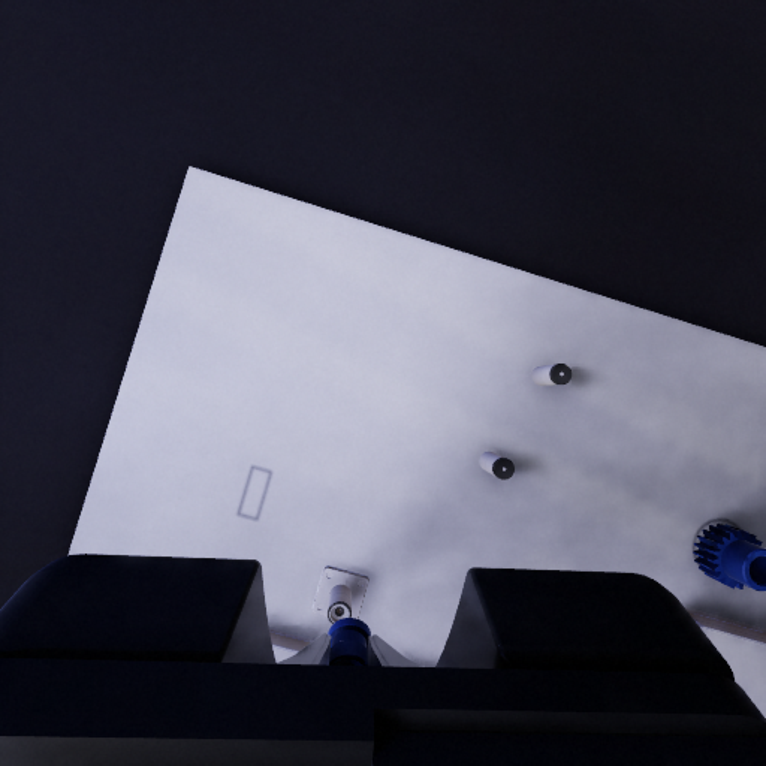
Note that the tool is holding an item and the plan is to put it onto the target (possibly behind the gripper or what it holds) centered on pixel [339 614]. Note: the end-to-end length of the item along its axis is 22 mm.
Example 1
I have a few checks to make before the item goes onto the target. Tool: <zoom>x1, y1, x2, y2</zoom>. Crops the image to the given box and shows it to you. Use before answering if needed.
<zoom>280, 570, 430, 720</zoom>
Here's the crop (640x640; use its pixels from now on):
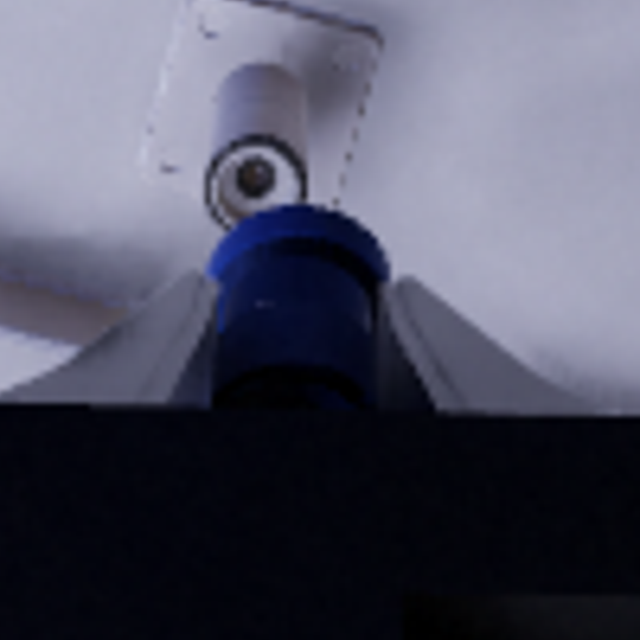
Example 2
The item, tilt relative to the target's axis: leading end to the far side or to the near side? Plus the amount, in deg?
15 degrees to the near side
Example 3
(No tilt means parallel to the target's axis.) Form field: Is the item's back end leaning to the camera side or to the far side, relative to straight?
The back end leans 15° to the far side.
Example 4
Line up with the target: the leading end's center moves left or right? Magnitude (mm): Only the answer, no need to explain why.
4 mm left
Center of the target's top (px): (255, 190)
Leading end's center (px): (298, 278)
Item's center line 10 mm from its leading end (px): (293, 388)
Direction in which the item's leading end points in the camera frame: [-0.04, -0.25, 0.97]
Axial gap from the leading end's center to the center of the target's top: 13 mm
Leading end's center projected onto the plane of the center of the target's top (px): (299, 195)
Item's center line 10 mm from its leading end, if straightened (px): (297, 353)
